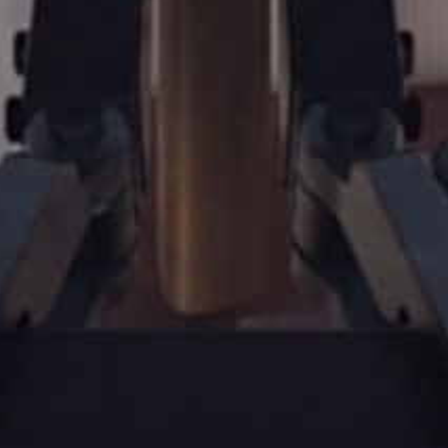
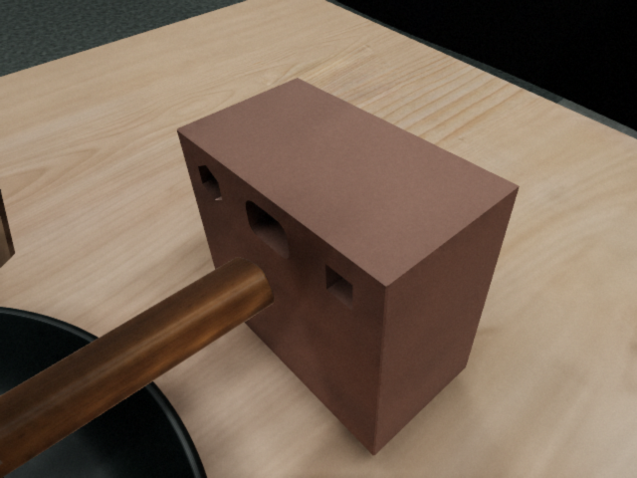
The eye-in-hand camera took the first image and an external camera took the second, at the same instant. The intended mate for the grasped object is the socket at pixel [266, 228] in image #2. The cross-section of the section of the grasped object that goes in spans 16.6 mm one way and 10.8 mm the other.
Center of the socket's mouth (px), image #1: (289, 343)
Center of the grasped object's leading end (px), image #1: (213, 288)
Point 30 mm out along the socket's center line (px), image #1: (294, 200)
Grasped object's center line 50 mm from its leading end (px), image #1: (213, 19)
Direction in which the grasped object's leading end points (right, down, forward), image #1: [-0.03, 0.79, 0.61]
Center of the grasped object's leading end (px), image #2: (258, 277)
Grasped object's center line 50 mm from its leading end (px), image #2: (66, 397)
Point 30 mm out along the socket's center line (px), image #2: (171, 284)
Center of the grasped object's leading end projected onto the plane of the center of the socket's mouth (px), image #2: (294, 254)
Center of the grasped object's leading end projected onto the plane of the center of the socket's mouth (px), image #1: (214, 342)

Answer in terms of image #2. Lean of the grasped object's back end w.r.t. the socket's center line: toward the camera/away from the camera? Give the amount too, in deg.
0 degrees

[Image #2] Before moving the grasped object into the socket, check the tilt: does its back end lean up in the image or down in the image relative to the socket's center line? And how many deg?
0 degrees

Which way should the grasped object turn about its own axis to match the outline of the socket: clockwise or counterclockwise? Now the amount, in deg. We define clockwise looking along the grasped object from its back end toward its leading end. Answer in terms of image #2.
Clockwise, 18 degrees

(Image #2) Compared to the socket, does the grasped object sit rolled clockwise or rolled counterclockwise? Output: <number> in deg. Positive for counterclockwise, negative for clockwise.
18

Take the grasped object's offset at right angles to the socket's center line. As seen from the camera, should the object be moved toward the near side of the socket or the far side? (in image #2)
far

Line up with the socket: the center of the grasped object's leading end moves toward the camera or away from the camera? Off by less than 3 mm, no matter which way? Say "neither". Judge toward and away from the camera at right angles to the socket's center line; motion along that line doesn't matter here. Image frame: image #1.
neither
